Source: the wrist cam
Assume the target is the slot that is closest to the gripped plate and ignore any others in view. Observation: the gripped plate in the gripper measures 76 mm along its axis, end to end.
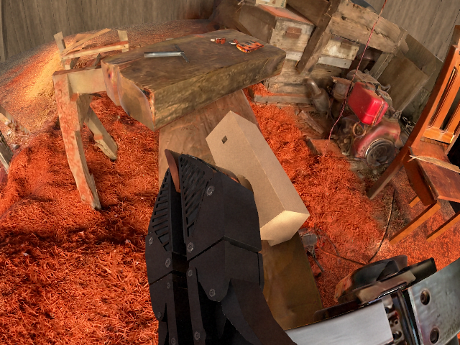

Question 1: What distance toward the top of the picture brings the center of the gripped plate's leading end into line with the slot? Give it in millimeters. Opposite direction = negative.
-1
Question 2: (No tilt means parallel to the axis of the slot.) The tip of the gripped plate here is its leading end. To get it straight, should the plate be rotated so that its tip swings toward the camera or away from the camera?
Toward the camera
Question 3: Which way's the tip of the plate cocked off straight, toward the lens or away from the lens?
Away
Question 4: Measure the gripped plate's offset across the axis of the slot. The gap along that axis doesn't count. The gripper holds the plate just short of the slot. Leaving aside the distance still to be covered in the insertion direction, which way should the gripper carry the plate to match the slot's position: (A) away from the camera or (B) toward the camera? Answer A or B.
A
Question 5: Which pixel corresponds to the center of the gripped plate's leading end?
(237, 184)
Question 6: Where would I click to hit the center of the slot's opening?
(247, 187)
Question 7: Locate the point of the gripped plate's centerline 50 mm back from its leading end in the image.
(198, 173)
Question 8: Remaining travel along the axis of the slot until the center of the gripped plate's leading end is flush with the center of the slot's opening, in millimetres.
15 mm
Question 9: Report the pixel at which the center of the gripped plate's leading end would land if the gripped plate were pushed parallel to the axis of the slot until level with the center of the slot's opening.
(248, 187)
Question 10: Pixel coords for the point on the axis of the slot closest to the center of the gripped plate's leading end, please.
(236, 184)
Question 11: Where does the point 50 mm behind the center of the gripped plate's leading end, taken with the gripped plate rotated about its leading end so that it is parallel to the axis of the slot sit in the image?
(192, 171)
